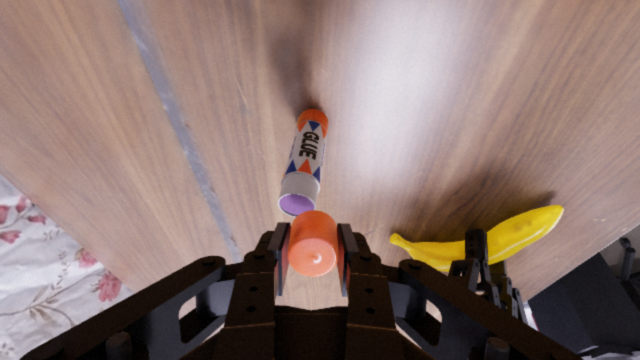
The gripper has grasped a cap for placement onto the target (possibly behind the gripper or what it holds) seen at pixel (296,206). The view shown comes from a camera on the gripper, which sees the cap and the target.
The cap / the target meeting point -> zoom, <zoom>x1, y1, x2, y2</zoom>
<zoom>230, 150, 390, 310</zoom>
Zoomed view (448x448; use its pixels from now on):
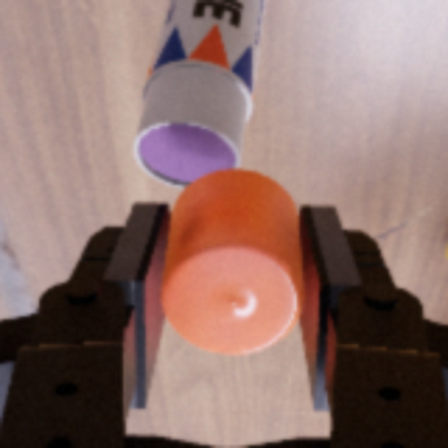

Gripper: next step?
Swing the cap's rear end 2 degrees left and 22 degrees away from the camera, pivoting on its leading end. Move the cap 12.9 mm left and 3.4 mm away from the camera. Then push it straight on.
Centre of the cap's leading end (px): [235, 224]
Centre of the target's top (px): [186, 157]
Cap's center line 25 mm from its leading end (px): [232, 303]
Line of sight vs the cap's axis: 34 degrees
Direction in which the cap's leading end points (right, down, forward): [0.00, -0.41, 0.91]
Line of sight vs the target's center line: 52 degrees
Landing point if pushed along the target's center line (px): [244, 157]
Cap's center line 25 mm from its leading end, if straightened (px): [220, 335]
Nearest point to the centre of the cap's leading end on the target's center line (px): [173, 223]
